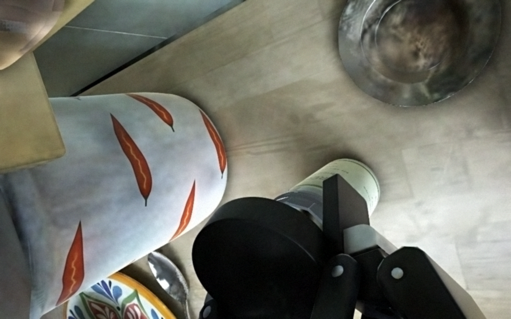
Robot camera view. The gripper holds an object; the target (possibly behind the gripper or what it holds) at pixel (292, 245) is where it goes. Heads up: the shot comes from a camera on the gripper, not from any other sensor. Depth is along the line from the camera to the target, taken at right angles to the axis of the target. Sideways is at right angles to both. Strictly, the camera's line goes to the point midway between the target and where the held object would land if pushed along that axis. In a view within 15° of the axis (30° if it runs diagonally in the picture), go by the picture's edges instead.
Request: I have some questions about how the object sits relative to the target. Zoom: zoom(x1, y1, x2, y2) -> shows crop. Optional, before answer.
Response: zoom(180, 9, 490, 319)
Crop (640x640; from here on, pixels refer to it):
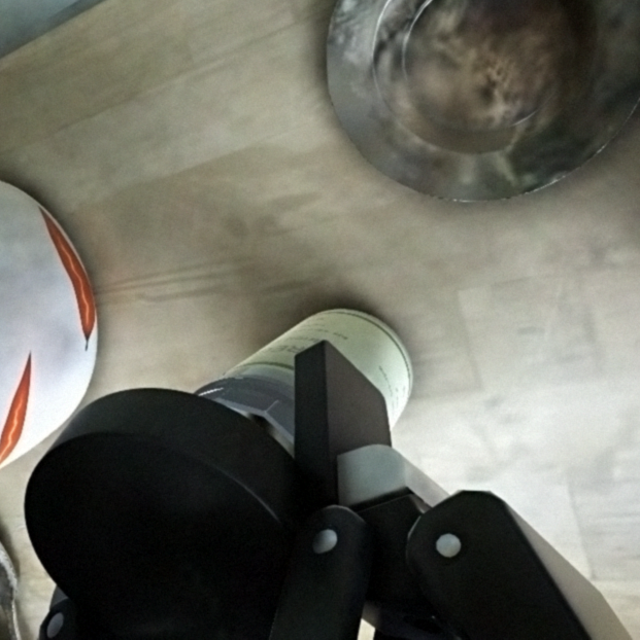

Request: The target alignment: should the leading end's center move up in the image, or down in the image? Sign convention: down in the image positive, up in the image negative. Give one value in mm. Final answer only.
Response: 4.9

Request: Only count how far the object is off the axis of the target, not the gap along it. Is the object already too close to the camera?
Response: Yes

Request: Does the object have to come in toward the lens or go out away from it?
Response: out

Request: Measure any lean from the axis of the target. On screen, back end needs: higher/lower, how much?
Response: Higher, 15°
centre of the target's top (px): [231, 488]
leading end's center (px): [181, 503]
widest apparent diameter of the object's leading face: 281 px
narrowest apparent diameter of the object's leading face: 195 px
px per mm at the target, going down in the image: 4.4
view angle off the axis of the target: 36°
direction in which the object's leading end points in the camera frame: [0.36, -0.45, 0.82]
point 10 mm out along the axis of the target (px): [212, 507]
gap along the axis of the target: 36.4 mm
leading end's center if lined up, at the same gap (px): [154, 567]
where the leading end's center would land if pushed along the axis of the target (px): [256, 432]
